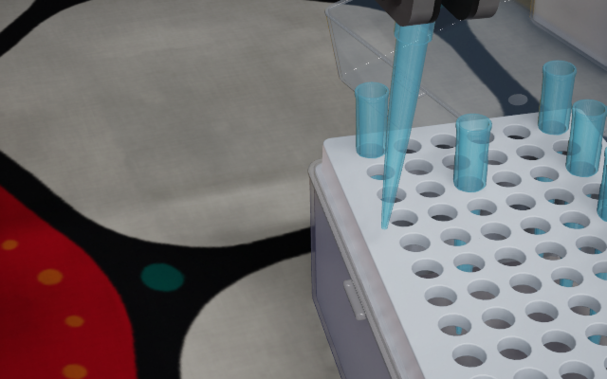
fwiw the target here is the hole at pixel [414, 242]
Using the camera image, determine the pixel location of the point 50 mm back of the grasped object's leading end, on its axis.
(411, 44)
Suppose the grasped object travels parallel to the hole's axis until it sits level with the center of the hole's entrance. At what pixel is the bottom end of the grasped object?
(383, 251)
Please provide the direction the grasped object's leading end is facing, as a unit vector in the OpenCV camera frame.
[-0.09, 0.83, 0.55]
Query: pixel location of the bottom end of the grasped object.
(384, 228)
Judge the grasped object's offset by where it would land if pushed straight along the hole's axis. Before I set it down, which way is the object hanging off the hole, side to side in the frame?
Left
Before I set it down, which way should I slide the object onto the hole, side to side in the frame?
Right
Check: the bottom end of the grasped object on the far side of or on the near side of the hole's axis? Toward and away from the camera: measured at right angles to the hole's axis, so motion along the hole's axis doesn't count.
Near side
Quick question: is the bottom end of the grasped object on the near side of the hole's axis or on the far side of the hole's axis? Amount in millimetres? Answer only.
Near side, 4.5 mm
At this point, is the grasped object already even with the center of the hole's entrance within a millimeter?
No
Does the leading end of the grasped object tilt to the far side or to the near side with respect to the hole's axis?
Near side
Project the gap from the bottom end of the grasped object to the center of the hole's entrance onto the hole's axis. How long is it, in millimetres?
7.3 mm
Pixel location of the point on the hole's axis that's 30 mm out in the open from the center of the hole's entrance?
(421, 141)
